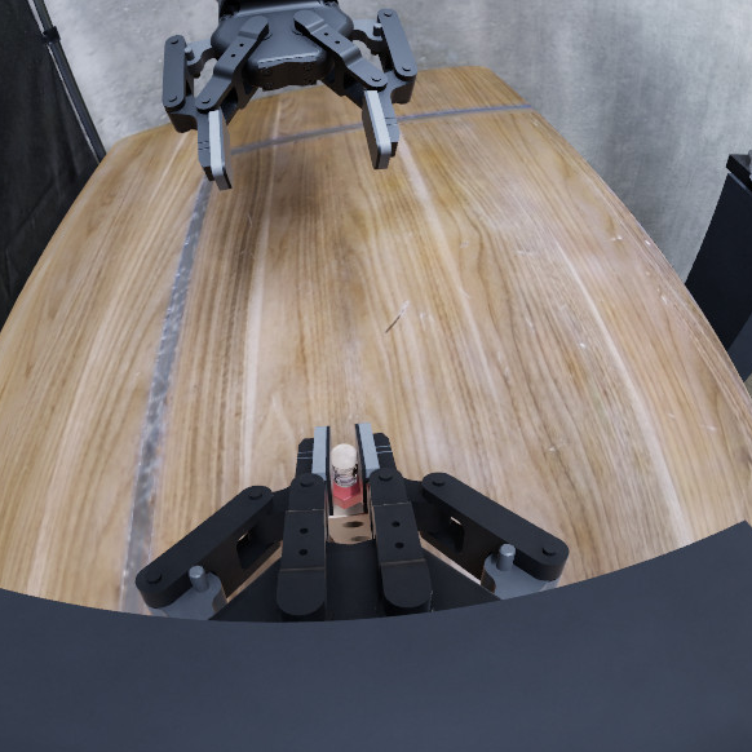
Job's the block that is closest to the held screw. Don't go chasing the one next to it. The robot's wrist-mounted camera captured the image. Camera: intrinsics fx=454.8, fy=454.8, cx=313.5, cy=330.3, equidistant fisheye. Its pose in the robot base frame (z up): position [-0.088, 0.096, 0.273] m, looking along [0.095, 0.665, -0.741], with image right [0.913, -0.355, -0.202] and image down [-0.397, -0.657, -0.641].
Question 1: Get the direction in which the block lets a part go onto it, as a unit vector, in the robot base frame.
[0.00, 0.00, -1.00]

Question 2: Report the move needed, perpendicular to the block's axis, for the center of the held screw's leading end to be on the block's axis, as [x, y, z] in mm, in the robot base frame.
[-0.1, 0.5, 0.0]

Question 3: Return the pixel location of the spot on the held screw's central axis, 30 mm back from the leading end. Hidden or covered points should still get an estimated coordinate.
[344, 459]

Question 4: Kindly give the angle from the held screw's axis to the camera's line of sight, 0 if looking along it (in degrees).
22 degrees

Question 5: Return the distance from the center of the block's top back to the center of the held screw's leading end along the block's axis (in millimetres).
4.0 mm

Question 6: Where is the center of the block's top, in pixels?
[346, 487]

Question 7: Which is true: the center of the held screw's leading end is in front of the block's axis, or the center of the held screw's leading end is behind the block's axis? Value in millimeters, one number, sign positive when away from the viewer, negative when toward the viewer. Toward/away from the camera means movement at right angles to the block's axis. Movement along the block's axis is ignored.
-0.5

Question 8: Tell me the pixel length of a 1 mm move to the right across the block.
2.0

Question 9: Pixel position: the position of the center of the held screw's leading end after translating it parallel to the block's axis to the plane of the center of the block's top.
[347, 488]
